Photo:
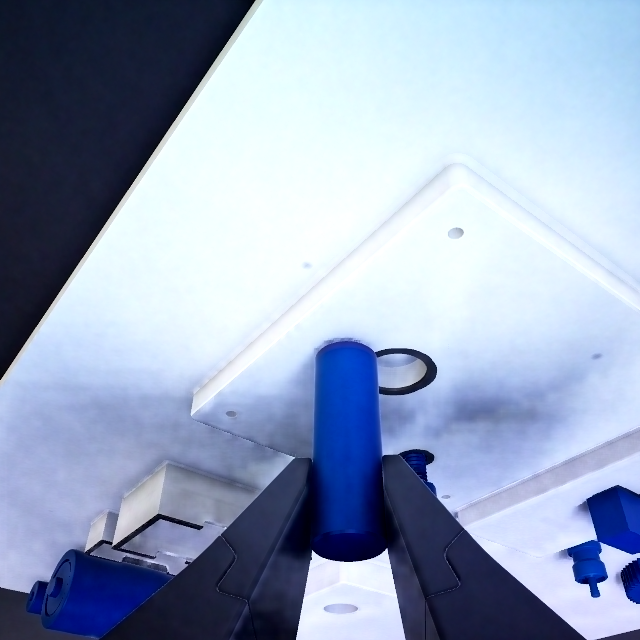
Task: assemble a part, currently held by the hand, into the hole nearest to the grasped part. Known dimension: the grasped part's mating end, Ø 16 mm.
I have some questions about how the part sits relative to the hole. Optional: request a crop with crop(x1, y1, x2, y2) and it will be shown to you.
crop(120, 230, 490, 600)
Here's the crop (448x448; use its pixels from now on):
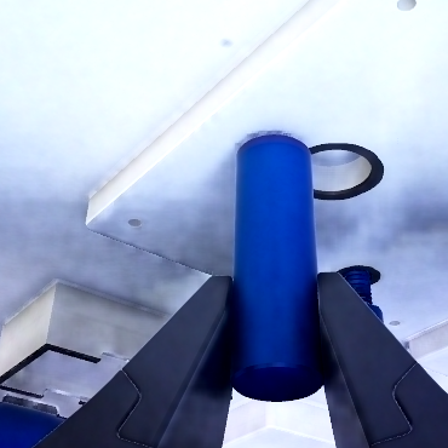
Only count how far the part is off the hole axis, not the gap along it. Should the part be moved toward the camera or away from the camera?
away from the camera
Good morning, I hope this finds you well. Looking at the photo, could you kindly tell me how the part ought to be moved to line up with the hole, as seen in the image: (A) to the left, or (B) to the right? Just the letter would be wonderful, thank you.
B
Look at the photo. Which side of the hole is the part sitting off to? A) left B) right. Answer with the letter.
A
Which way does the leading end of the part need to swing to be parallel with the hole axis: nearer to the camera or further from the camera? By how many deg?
1° nearer
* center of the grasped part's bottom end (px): (273,156)
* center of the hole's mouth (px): (333,173)
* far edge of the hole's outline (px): (333,194)
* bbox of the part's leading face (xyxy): [235, 132, 311, 179]
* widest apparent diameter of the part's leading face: 75 px
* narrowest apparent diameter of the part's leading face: 46 px
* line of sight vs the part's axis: 52°
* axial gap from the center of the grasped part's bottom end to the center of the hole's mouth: 2 mm
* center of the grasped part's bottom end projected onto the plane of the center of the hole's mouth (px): (273,147)
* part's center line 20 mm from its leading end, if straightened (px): (275,238)
